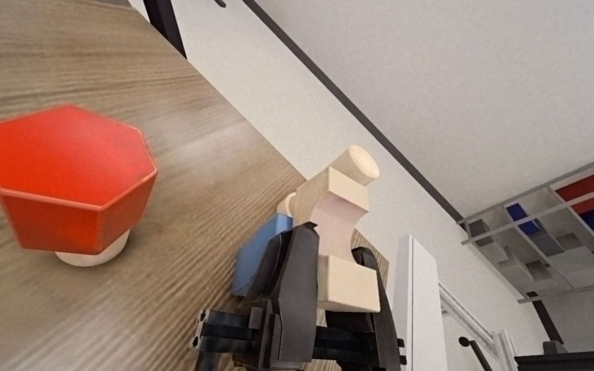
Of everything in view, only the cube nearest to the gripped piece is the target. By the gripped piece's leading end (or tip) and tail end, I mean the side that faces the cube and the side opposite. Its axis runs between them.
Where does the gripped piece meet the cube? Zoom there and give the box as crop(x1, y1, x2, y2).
crop(230, 180, 400, 350)
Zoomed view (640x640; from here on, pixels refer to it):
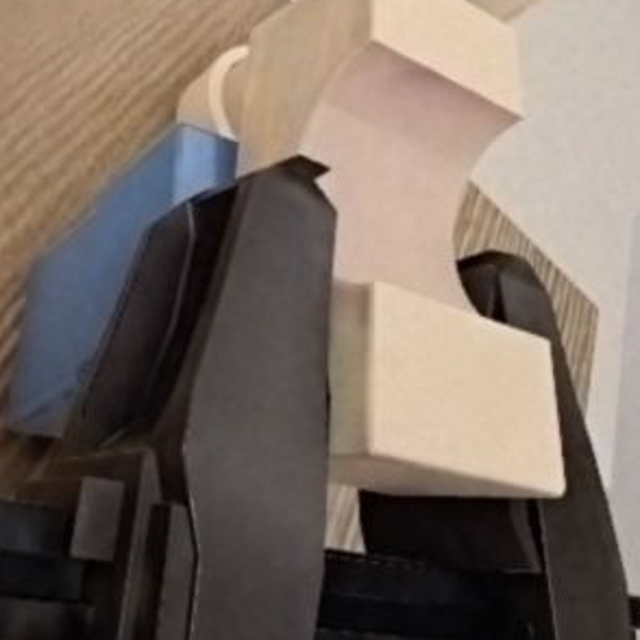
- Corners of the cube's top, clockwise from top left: (176, 115), (329, 171), (345, 353), (167, 309)
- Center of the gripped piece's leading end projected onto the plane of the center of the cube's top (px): (287, 257)
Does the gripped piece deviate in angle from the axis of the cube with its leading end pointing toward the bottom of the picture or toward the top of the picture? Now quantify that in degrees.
7° up
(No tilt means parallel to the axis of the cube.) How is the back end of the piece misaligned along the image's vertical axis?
Tilted down
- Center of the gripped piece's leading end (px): (312, 242)
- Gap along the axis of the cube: 6 mm
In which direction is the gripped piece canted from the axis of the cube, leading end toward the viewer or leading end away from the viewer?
Away
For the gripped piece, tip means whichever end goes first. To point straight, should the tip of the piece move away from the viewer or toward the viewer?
toward
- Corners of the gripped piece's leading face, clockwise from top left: (249, 29), (384, 95), (386, 495), (205, 460)
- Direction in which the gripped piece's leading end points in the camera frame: [-0.60, 0.41, 0.69]
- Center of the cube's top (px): (258, 231)
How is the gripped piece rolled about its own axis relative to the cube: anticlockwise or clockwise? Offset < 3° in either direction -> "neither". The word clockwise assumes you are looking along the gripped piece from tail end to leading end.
neither
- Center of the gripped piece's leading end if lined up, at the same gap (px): (282, 215)
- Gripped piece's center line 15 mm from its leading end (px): (384, 216)
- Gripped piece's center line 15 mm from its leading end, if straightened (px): (381, 200)
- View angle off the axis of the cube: 44°
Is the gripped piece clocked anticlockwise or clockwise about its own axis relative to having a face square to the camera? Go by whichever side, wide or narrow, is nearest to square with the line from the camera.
Clockwise
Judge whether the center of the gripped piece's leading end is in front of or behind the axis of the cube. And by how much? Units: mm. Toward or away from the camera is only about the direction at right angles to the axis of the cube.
2 mm behind
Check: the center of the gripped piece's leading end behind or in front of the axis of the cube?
Behind
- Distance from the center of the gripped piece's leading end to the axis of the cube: 6 mm
